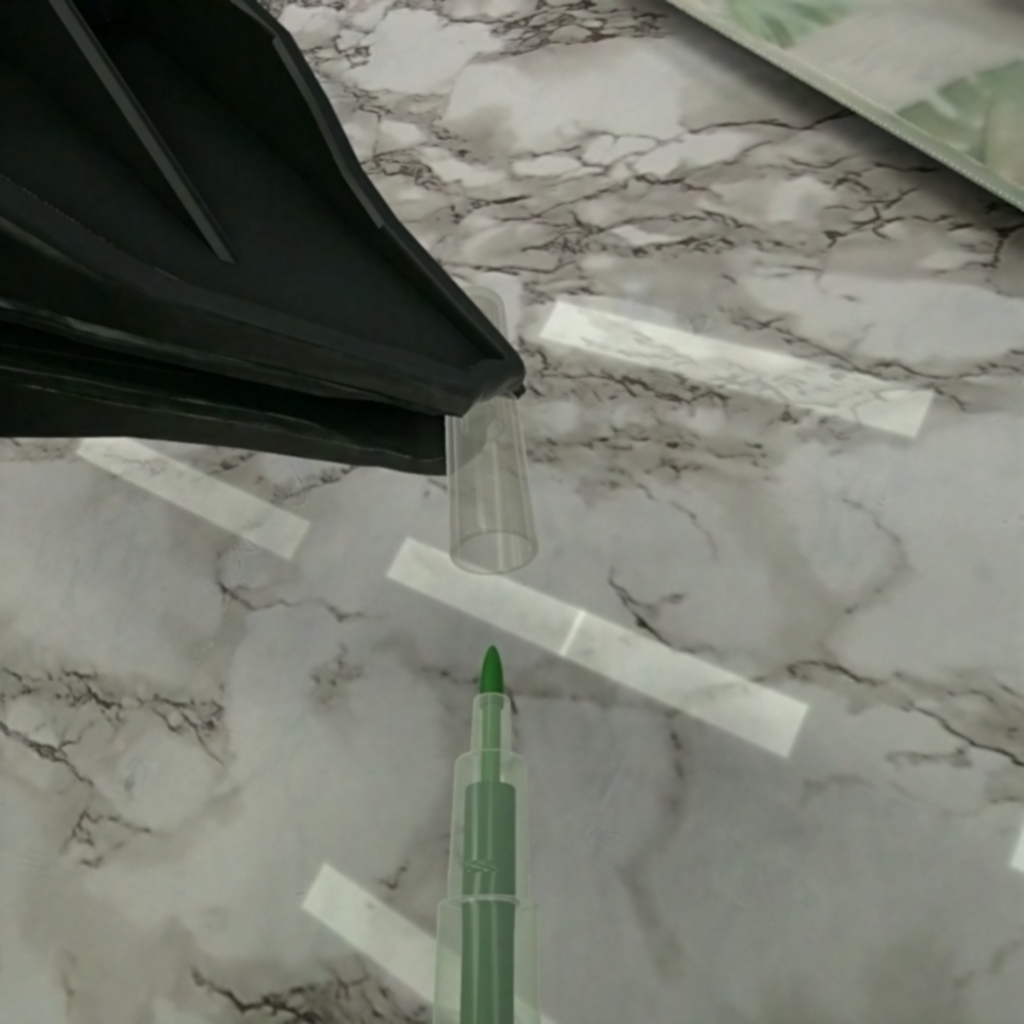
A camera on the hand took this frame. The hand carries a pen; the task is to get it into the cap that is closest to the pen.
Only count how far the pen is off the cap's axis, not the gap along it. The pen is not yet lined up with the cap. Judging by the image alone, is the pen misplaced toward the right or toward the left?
Toward the left
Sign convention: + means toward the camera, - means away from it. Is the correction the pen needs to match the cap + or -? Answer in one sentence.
The correction is +.
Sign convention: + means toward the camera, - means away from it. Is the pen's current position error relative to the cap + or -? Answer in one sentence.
The error is -.
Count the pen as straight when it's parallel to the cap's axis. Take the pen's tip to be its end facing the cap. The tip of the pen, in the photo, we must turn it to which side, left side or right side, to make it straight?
left
